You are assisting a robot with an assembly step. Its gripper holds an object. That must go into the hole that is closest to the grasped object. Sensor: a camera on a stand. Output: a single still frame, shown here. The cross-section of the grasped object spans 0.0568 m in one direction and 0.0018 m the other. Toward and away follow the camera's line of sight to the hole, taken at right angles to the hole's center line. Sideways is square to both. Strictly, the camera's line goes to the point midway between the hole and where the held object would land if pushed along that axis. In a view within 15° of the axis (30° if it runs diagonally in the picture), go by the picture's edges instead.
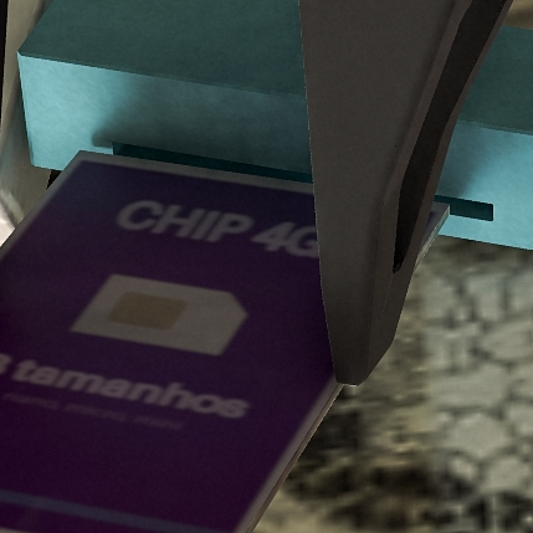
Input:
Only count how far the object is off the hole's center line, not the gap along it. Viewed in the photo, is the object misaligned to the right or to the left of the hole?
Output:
Left
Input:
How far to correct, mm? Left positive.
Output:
-5 mm
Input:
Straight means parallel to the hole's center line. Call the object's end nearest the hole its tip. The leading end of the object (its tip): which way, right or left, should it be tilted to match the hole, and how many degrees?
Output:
Left, 3°
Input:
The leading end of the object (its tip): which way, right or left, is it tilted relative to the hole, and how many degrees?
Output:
Right, 3°
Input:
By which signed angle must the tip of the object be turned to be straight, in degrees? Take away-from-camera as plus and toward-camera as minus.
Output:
-6°
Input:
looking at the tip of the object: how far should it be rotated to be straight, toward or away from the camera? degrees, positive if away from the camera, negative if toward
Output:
-6°
